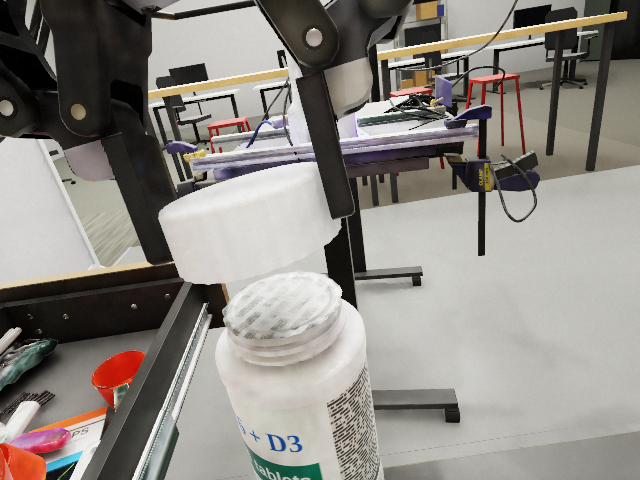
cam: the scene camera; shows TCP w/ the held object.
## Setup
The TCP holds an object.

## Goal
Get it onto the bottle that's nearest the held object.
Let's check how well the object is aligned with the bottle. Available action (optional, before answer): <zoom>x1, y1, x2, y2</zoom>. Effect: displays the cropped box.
<zoom>130, 130, 420, 420</zoom>
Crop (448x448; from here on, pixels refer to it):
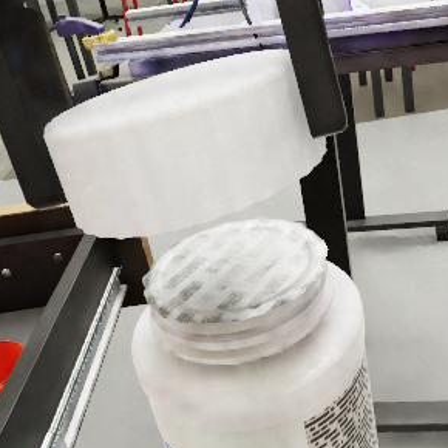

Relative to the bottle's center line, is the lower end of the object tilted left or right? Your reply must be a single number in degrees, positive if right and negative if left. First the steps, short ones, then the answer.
Lower end at x=203, y=177
10 mm back along its center line: x=188, y=130
If it were straight, that would be at x=192, y=131
The difference has a component of 4.1 px left
At about 5.17 px/mm, that's 4.1 / 5.17 = 0.8 mm
Its rear end leans asin(0.8 / 10) = 5° that way, so its lower end points right
=> 5

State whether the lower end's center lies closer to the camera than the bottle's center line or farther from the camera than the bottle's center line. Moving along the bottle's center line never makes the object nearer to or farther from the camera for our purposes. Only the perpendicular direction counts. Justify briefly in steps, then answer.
Lower end at x=203, y=177, bottle at x=234, y=261
Gap along the axis ≈ 21.9 mm
Pushed straight on, it lands at x=225, y=267
Its miss has a component of 3.4 px closer to the camera
Scale that way ≈ 2.46 px/mm
Offset = 3.4 / 2.46 = 1.4 mm
=> closer

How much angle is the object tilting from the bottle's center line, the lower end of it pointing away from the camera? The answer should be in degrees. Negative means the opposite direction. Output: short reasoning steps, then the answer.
Lower end at x=203, y=177
10 mm back along its center line: x=188, y=130
If it were straight, that would be at x=192, y=131
The difference has a component of 2.1 px farther from the camera
At about 1.7 px/mm, that's 2.1 / 1.7 = 1.2 mm
Its rear end leans asin(1.2 / 10) = 7° that way, so its lower end points closer to the camera
=> -7
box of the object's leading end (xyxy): [76, 131, 326, 239]
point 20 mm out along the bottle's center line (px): x=215, y=180
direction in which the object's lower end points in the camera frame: [0.25, 0.92, 0.31]
